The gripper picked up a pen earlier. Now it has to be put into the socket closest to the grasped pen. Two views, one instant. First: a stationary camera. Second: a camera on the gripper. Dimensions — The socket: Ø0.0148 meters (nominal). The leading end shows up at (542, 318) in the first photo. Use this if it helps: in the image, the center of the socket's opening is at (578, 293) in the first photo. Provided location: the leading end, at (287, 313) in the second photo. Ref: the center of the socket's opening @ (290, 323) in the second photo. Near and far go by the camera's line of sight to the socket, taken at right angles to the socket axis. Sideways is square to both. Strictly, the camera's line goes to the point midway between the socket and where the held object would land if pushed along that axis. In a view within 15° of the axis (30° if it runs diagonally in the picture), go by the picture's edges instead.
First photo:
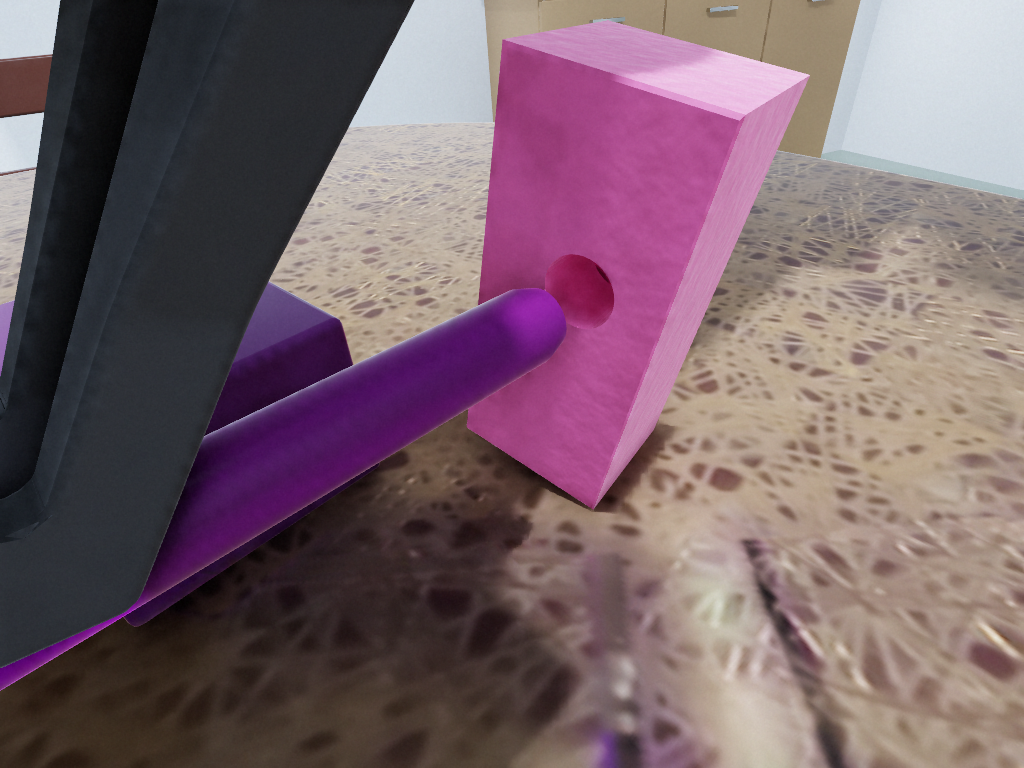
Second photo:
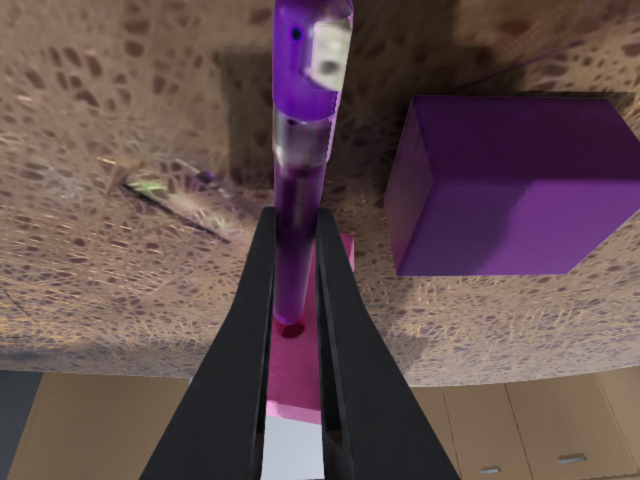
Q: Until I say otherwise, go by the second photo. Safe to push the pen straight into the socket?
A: Not yet. Swing the pen's rear end 9 deg left and 4 deg to the far side, pivoting on its leading end. Then slide it straight in.
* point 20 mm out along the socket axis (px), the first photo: (515, 342)
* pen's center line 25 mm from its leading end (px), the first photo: (425, 381)
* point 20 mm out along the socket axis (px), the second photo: (284, 305)
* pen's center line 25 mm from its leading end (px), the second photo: (290, 287)
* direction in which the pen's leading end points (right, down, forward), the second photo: [-0.10, 0.56, 0.82]
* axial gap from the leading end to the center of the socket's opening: 11.4 mm
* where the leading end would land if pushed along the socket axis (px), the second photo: (291, 323)
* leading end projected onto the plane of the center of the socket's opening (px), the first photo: (576, 291)
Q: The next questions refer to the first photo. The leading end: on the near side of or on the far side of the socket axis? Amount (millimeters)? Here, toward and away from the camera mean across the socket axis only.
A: 0.2 mm to the far side
